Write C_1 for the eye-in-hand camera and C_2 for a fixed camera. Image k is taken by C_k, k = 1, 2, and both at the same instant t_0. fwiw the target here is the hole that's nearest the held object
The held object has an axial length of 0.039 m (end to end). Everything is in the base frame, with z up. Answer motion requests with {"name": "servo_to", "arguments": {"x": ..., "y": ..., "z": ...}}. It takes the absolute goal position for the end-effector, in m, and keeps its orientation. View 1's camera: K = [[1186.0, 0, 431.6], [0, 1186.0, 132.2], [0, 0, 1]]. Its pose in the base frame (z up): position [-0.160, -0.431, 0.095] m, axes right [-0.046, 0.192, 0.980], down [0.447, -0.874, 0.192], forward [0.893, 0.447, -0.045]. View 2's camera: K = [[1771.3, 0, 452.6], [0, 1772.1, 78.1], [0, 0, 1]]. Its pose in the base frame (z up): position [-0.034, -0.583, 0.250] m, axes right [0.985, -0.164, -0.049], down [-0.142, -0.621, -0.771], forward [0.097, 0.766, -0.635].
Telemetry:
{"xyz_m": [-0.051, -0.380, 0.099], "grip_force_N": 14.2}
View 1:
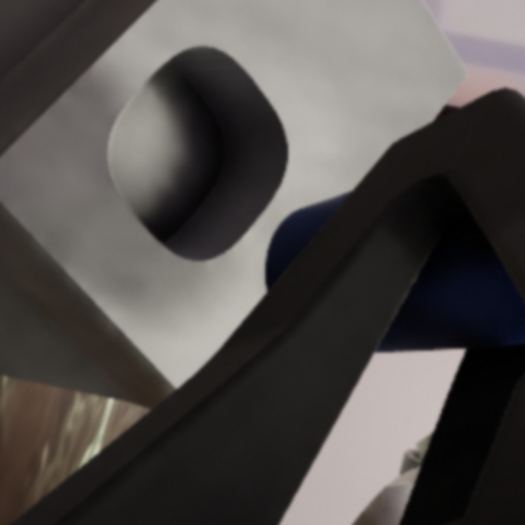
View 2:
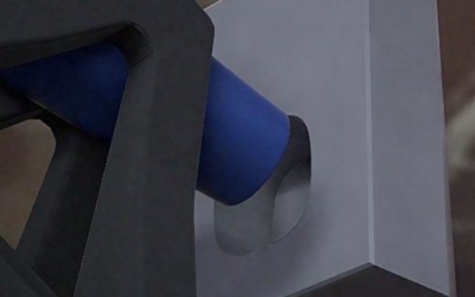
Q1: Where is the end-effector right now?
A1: [-0.051, -0.380, 0.099]
